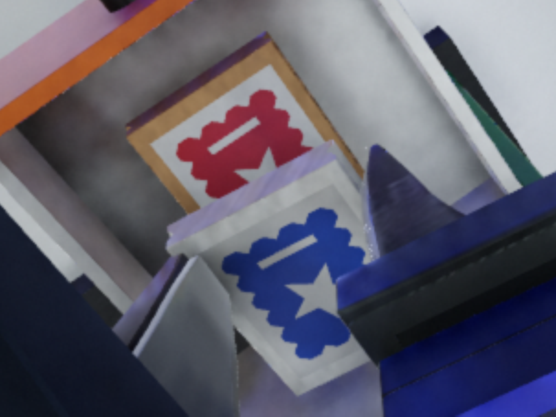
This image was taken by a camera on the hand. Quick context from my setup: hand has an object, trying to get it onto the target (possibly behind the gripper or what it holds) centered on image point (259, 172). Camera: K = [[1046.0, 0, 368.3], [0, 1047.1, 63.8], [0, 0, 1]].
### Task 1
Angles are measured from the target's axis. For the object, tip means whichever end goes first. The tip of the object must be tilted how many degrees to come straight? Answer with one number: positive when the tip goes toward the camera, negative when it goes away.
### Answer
-9°

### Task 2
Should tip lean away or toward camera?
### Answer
away

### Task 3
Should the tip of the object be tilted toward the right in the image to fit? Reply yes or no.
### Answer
no

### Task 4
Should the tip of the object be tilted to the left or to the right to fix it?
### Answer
The tip should be tilted to the left.

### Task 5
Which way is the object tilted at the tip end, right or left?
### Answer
Right

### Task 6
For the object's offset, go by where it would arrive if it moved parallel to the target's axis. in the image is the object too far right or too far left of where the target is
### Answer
too far right

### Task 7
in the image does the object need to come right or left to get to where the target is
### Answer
left

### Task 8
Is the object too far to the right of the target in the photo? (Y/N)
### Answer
Y

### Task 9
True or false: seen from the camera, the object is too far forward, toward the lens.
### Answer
False

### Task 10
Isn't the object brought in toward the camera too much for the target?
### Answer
No
